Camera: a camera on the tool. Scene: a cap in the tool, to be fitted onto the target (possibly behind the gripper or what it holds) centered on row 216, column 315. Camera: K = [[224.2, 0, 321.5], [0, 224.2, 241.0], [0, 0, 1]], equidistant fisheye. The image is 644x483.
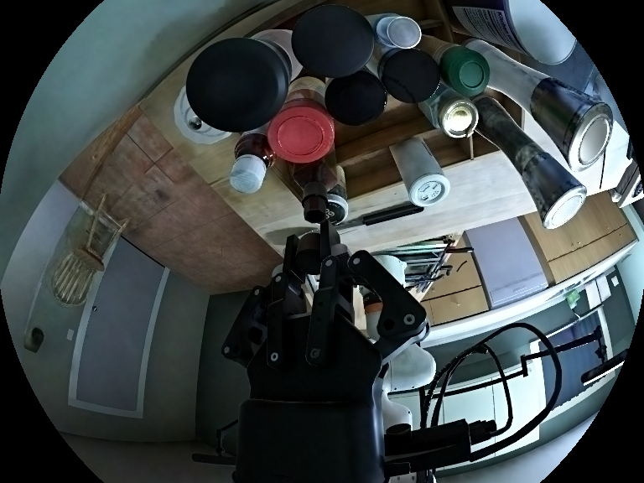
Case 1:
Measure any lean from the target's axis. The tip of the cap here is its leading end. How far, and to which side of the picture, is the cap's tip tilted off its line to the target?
5° to the right
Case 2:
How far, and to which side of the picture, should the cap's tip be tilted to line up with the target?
5° to the left
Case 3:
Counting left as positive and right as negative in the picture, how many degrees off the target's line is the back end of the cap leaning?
5°
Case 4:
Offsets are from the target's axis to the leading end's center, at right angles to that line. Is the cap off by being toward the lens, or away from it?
Toward the lens, 6 mm.
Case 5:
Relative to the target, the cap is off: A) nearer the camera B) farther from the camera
A
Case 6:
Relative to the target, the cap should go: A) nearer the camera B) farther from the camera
B
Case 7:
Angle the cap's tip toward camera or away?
toward
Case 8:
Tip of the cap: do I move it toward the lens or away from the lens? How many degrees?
Toward the lens, 16°
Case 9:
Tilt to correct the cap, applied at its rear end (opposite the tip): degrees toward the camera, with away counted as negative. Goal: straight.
-16°
